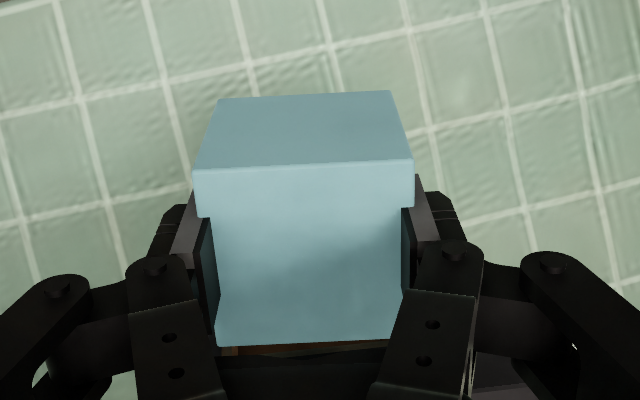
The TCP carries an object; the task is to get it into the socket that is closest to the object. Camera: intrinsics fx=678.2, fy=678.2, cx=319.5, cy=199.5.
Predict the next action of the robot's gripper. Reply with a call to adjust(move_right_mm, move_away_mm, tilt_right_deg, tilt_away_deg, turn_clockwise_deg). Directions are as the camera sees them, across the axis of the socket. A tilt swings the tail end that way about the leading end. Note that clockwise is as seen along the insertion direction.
adjust(-0.4, 15.6, 1, 5, -7)
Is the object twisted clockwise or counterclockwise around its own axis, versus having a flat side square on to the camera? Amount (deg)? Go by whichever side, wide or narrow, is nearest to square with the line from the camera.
clockwise, 2°
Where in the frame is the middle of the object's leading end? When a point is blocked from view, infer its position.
(313, 287)
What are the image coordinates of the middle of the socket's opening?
(313, 301)
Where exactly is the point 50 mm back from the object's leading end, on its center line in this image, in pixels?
(303, 127)
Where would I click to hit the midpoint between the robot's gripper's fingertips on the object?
(308, 219)
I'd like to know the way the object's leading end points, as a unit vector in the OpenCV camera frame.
[0.05, 0.89, 0.46]
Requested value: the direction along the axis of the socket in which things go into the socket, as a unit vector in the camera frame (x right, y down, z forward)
[0.04, 0.93, 0.37]
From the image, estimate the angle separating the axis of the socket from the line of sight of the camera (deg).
60°
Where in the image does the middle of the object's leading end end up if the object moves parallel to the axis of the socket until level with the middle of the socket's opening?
(315, 327)
